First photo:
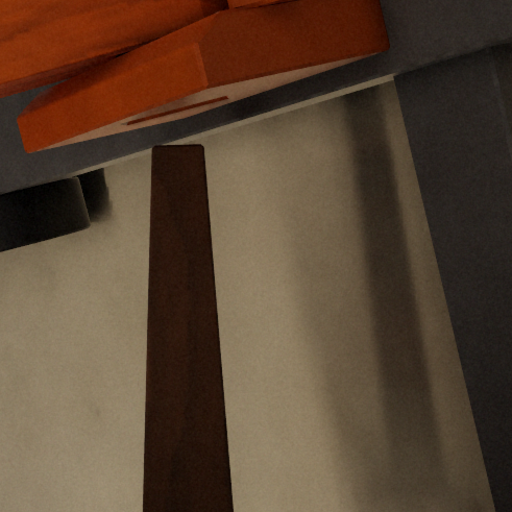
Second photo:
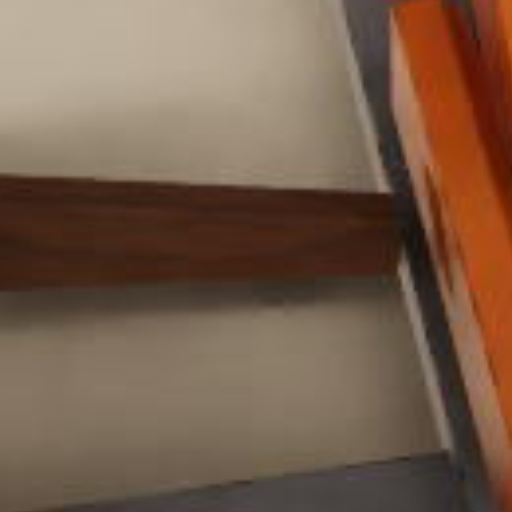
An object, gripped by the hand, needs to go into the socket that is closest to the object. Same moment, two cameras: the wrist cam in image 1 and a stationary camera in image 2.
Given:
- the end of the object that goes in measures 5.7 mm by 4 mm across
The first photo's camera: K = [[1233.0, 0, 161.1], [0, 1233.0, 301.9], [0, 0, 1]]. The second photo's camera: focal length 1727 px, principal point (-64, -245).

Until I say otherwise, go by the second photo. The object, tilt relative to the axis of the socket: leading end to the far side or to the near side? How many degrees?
Far side, 10°
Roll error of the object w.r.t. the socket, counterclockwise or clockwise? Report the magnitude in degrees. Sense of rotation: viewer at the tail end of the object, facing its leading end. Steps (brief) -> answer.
Across its leading end, its midline runs from (393, 260) to (399, 205)
Matched to the socket, that would run from (394, 262) to (398, 204)
So it's rolled about 5° clockwise
=> Clockwise, 5°
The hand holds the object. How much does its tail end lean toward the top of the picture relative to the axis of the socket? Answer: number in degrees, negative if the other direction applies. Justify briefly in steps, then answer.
Leading end at (396, 233)
20 mm back along its center line: (130, 232)
If it were straight, that would be at (135, 280)
The difference has a component of 47.1 px toward the top of the picture
At about 13.73 px/mm, that's 47.1 / 13.73 = 3.4 mm
Its tail end leans asin(3.4 / 20) = 10° that way, so its leading end points toward the bottom of the picture
=> 10
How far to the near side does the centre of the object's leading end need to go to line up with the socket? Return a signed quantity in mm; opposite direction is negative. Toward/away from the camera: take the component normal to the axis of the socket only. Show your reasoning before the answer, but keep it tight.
The second photo: leading end at (396, 233), socket at (440, 229)
The first photo: leading end at (177, 145), socket at (174, 110)
Let g be the gap along the axis, d the offset away from the second photo's camera, and s the offset downward in the second photo
s ≈ -0.3 mm
In the second photo it looks 3.2 mm out along the axis: 1.0 g + 0.08 d = 3.2
In the first photo it looks -0.5 mm across the axis (right is positive): 0.62 d + 0.79 s = -0.5
Solving: g = 3.2 mm, d = -0.4 mm
=> -0.4
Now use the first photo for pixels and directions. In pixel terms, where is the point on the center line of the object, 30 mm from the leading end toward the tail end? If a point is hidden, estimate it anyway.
(186, 462)
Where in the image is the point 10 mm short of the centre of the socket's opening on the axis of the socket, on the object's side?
(202, 213)
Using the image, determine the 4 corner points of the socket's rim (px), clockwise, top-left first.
(125, 122), (218, 95), (221, 98), (132, 123)
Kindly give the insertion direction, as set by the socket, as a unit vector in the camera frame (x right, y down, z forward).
[-0.27, -0.96, -0.09]
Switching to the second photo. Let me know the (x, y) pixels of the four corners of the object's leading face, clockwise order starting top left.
(393, 189), (405, 222), (399, 277), (387, 243)
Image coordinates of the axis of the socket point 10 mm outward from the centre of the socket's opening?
(308, 253)
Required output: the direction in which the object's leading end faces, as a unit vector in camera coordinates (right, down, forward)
[1.00, 0.00, -0.02]
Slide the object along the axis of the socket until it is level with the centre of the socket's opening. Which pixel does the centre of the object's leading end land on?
(439, 225)
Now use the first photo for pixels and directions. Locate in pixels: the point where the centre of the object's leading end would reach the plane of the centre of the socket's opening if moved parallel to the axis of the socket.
(168, 111)
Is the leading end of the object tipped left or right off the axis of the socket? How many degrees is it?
Right, 14°
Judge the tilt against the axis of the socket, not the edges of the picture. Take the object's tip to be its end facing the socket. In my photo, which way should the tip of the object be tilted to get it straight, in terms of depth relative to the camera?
Toward the camera
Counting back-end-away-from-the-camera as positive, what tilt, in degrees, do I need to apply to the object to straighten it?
2 degrees
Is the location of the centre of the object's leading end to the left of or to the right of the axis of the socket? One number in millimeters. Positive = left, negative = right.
0.5
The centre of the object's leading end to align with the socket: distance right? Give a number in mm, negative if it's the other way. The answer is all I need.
0.5
